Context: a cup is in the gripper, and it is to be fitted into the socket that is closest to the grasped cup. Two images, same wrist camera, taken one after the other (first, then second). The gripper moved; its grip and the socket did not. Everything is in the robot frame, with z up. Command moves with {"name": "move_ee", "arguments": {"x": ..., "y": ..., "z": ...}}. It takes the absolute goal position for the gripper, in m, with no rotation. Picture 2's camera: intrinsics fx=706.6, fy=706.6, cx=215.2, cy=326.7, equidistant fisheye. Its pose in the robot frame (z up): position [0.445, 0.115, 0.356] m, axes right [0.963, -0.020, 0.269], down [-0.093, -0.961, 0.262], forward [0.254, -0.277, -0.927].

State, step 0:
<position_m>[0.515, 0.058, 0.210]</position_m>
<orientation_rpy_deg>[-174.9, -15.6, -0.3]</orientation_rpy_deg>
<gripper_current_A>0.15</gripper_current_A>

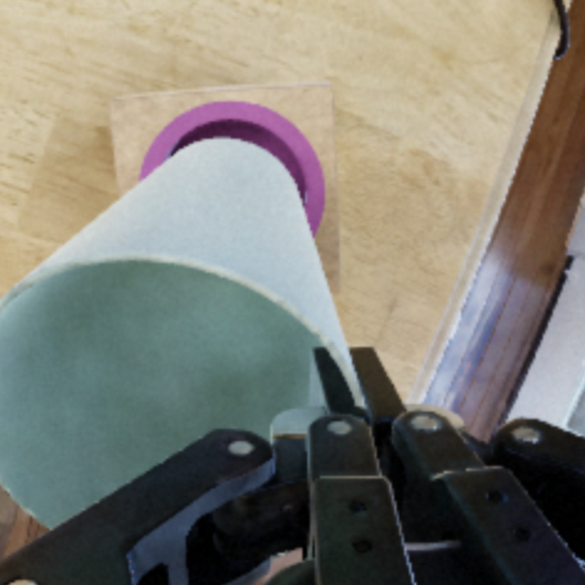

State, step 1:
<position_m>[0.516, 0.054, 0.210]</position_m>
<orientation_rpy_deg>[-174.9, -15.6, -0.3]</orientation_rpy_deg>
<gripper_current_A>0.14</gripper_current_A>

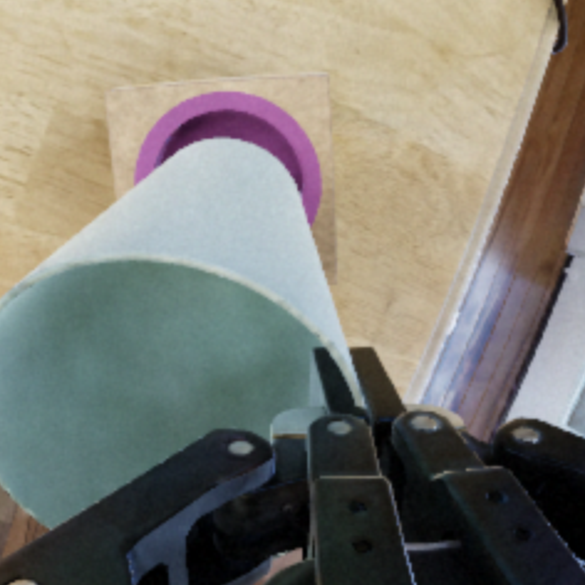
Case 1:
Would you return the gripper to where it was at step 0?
{"name": "move_ee", "arguments": {"x": 0.515, "y": 0.058, "z": 0.210}}
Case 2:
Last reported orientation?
[-174.9, -15.6, -0.3]
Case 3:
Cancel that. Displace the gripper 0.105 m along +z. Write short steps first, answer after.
Now at [0.516, 0.054, 0.210]
Move by [0.000, 0.000, 0.105]
x: 0.516 + 0.000 = 0.516
y: 0.054 + 0.000 = 0.054
z: 0.210 + 0.105 = 0.315
Answer: {"name": "move_ee", "arguments": {"x": 0.516, "y": 0.054, "z": 0.315}}
